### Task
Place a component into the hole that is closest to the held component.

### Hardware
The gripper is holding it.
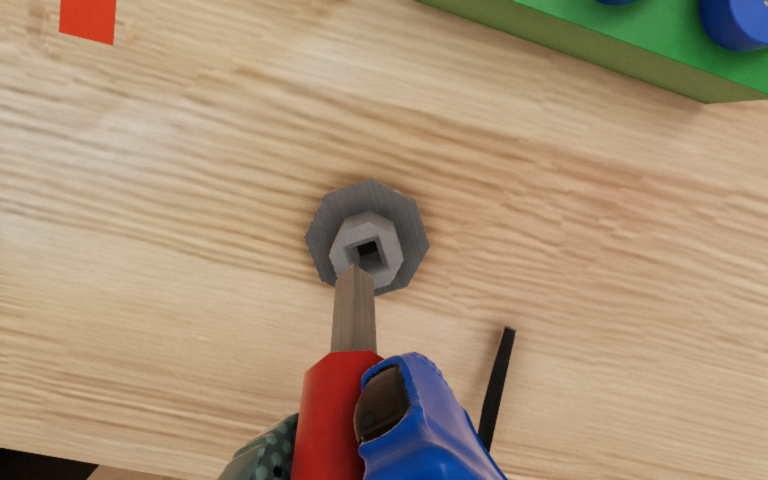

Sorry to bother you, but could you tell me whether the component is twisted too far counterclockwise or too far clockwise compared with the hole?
Counterclockwise

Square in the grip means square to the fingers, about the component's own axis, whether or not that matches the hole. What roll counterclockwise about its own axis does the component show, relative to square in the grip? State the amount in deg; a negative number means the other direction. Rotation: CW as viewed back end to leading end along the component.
9

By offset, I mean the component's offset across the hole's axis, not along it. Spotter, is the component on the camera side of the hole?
Yes

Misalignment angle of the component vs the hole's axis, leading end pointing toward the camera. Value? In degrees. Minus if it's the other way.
18

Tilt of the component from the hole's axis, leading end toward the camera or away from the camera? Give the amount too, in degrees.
Toward, 18°

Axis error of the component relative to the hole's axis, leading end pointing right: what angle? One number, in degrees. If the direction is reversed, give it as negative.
-4
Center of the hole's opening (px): [366, 257]
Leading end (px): [354, 275]
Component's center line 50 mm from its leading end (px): [352, 455]
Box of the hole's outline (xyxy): [344, 236, 388, 278]
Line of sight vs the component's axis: 39°
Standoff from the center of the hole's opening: 28.0 mm
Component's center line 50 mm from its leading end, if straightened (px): [339, 384]
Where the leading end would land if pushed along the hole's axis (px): [358, 247]
